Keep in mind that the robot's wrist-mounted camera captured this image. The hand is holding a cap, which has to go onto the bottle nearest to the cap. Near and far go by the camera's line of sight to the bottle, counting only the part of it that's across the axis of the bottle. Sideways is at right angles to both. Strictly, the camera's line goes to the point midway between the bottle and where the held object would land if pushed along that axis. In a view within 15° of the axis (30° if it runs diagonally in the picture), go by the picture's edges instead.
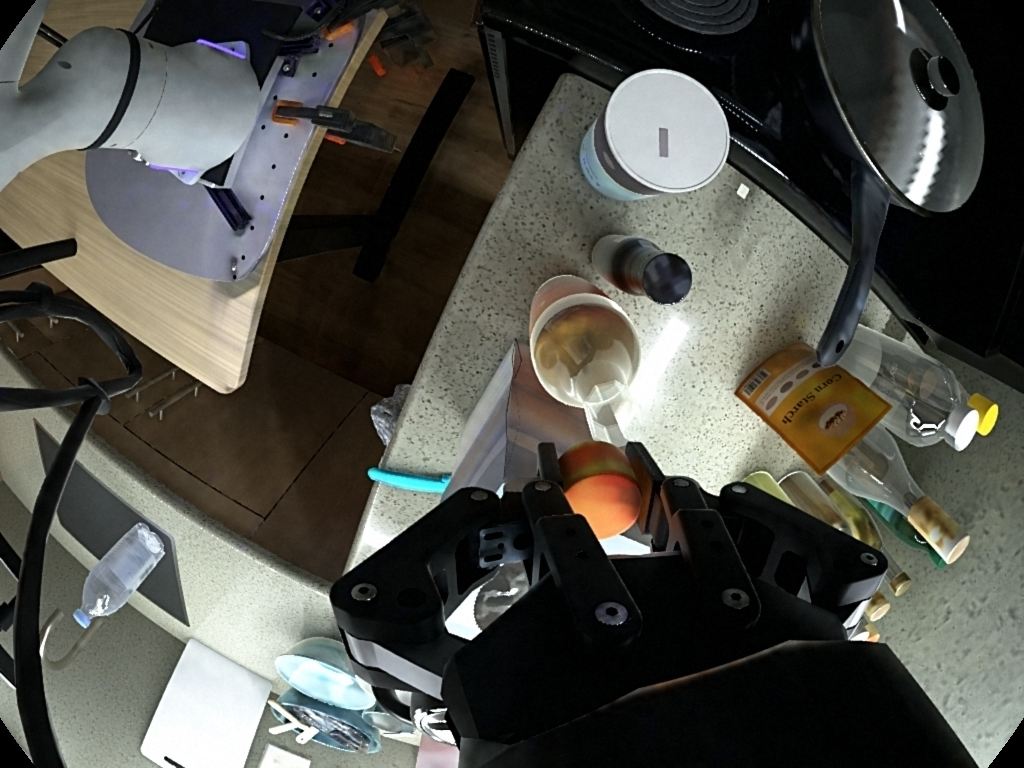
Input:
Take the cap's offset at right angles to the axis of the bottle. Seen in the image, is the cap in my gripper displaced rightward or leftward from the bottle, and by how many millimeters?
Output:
Leftward, 16.7 mm
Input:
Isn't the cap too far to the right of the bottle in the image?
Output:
No
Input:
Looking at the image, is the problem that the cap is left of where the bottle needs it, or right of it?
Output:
It's left of it.
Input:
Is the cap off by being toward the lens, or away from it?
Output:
Away from the lens, 4.5 mm.
